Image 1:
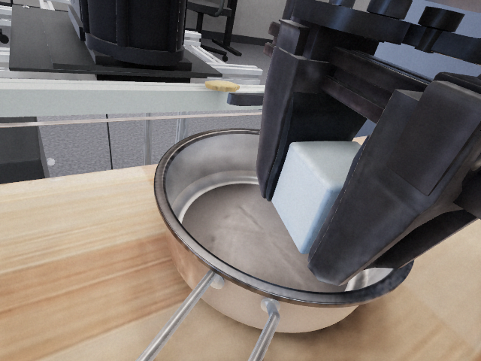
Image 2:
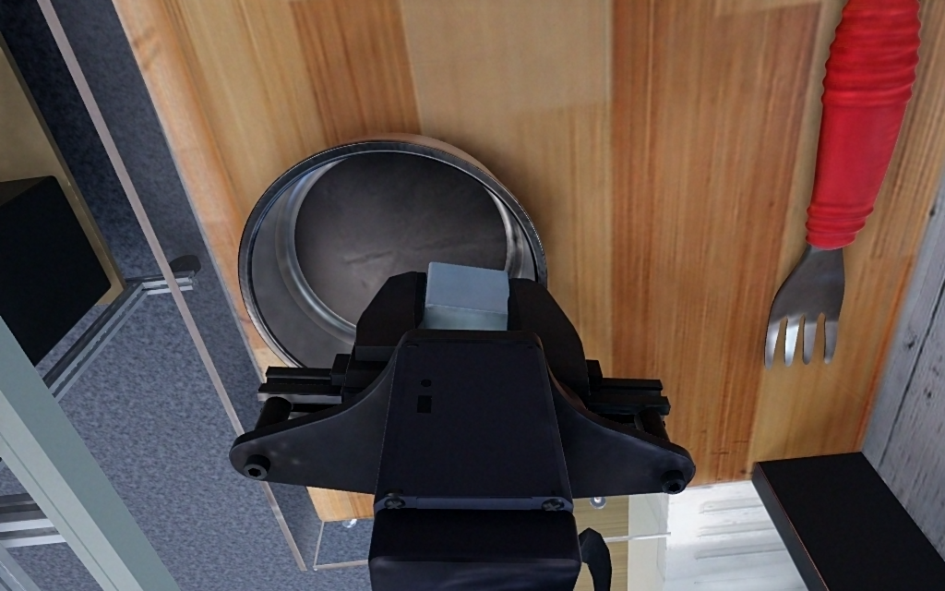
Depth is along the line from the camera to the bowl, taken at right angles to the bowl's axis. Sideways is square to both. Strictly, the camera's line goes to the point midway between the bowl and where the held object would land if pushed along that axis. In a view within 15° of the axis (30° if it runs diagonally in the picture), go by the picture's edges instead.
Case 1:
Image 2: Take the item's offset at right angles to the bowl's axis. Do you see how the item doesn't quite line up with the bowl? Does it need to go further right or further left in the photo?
It needs to go further left.
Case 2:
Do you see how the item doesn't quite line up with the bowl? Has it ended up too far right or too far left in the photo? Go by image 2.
It's ended up too far right.
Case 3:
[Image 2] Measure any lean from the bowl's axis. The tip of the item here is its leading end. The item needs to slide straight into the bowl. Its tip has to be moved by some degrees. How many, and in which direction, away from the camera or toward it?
2.2 degrees, away from the camera.
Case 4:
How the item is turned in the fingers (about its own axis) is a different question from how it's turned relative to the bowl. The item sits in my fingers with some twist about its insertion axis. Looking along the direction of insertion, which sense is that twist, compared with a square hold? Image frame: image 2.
Clockwise
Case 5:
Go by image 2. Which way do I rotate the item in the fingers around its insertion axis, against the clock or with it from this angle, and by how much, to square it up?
Against the clock, 5.3°
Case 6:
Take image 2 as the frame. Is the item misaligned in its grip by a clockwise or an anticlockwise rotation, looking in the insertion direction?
Clockwise
